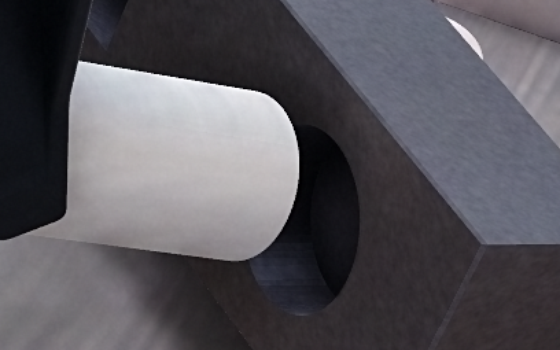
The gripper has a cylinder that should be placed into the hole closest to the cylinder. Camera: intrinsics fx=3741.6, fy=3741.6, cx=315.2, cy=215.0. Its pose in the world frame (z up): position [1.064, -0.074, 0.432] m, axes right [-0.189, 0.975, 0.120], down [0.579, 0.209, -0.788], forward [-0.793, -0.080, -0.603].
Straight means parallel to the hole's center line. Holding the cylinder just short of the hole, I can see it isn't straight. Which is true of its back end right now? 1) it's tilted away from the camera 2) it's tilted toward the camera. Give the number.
2
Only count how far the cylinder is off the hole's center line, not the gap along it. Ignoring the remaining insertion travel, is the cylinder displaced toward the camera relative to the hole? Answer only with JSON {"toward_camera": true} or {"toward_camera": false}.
{"toward_camera": false}
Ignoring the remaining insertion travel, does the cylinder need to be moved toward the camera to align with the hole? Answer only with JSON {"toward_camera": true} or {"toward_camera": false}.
{"toward_camera": true}
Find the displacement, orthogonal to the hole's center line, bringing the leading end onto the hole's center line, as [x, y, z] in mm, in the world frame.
[4.7, 2.1, -5.5]
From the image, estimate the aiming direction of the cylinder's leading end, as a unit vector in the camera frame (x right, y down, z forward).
[0.74, 0.11, 0.66]
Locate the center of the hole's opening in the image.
[300, 219]
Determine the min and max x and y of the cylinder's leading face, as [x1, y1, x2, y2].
[187, 91, 299, 261]
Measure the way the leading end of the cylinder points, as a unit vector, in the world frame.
[-0.60, 0.69, -0.39]
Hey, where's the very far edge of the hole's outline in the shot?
[242, 219]
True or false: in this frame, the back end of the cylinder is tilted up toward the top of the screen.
True
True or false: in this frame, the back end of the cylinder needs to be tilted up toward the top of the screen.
False
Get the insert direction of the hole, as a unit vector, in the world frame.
[-0.64, 0.72, -0.27]
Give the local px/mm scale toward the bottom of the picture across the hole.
5.8
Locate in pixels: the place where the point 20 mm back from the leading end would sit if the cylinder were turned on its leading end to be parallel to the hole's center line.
[146, 175]
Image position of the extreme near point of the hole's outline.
[359, 220]
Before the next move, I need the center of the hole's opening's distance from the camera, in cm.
64.2 cm
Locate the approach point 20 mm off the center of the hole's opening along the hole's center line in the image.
[206, 220]
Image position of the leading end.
[242, 176]
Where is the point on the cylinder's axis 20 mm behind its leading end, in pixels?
[152, 162]
